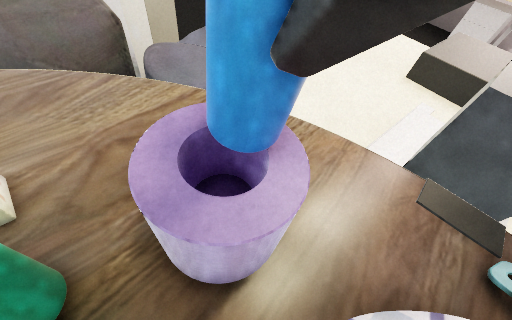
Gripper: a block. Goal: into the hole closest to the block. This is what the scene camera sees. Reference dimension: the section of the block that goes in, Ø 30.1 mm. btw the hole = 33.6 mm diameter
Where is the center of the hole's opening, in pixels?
(224, 156)
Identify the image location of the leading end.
(244, 121)
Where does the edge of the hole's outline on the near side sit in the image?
(220, 196)
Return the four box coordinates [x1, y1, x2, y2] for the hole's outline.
[177, 124, 269, 196]
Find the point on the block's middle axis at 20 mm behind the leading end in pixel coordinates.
(253, 81)
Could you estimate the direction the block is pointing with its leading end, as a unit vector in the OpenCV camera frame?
[-0.18, 0.50, 0.85]
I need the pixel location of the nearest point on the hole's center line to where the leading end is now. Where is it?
(224, 148)
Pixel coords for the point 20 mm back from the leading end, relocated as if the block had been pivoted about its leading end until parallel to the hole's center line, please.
(250, 76)
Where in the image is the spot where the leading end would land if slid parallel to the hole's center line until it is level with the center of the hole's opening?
(243, 129)
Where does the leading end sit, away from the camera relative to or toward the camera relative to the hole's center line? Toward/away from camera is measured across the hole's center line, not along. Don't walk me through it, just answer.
away
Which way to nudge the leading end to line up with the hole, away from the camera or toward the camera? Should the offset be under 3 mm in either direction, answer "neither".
toward
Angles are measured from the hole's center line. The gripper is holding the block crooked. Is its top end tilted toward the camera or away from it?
toward
